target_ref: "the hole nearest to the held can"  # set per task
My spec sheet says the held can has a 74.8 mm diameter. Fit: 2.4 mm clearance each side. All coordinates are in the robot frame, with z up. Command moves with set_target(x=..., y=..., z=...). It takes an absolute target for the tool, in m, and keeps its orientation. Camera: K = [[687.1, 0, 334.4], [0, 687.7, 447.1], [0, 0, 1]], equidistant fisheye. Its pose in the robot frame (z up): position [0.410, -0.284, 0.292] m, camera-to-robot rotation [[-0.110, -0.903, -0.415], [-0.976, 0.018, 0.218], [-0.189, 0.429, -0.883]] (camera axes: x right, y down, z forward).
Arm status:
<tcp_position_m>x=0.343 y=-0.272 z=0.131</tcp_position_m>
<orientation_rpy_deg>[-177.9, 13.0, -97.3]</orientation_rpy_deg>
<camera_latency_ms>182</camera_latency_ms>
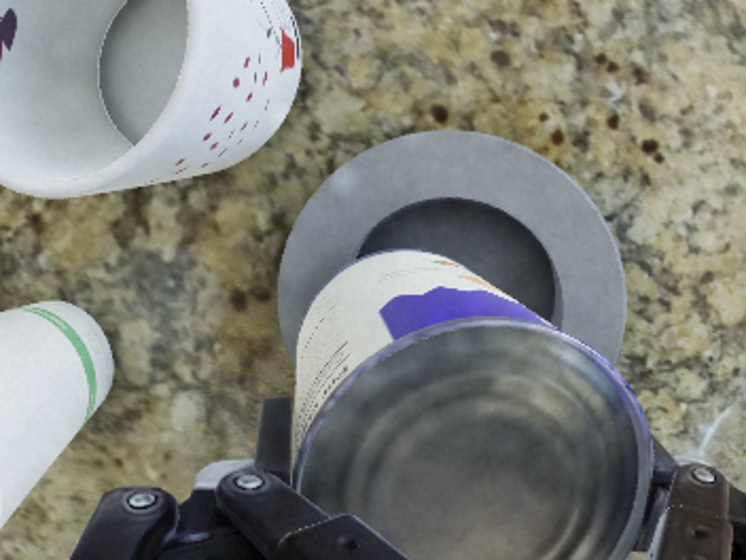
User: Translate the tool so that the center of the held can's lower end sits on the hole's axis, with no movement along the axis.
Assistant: set_target(x=0.356, y=-0.288, z=0.131)
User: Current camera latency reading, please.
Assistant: 182 ms
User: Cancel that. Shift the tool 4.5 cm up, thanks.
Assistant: set_target(x=0.343, y=-0.272, z=0.176)
